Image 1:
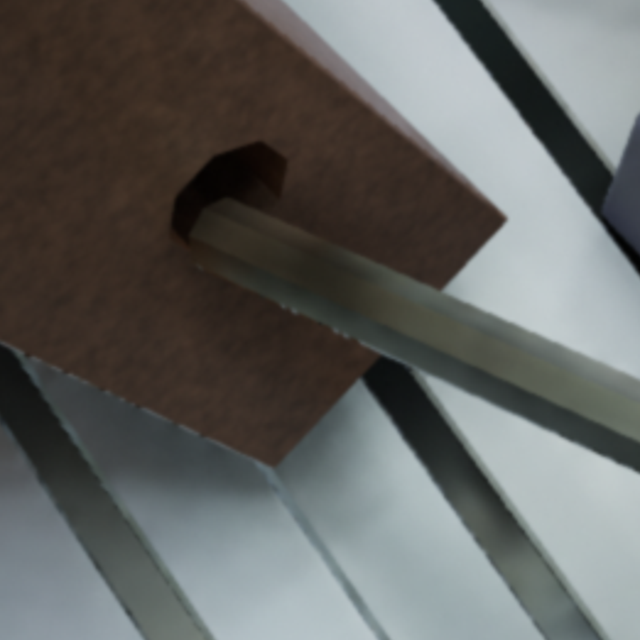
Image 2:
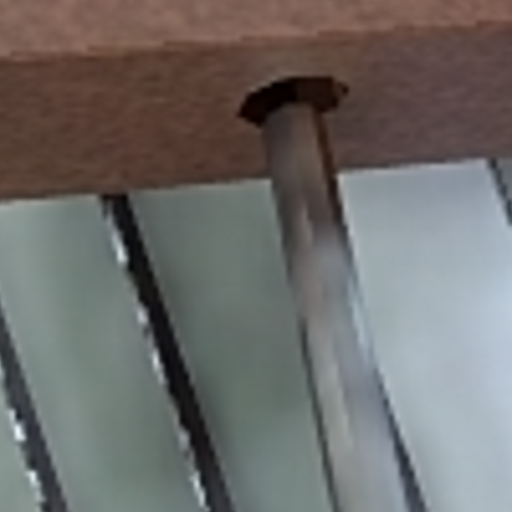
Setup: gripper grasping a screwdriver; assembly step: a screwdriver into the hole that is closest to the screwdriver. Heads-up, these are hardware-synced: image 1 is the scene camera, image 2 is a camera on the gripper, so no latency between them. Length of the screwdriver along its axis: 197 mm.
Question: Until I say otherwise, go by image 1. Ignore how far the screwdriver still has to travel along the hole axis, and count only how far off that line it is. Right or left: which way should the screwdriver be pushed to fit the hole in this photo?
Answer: It should be pushed to the right.

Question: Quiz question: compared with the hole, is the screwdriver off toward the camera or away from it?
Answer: Away from it

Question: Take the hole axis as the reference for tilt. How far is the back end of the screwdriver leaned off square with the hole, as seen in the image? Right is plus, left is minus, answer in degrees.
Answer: 17°

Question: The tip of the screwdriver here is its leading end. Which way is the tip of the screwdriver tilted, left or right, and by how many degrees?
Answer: Left, 17 degrees

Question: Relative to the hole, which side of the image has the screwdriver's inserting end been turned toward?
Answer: Left

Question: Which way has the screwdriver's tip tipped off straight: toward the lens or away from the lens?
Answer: Away from the lens, by 9°.

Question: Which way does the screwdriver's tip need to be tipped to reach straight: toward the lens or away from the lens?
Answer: Toward the lens, by 9°.

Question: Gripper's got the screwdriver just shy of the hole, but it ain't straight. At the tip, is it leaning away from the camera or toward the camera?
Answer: Away
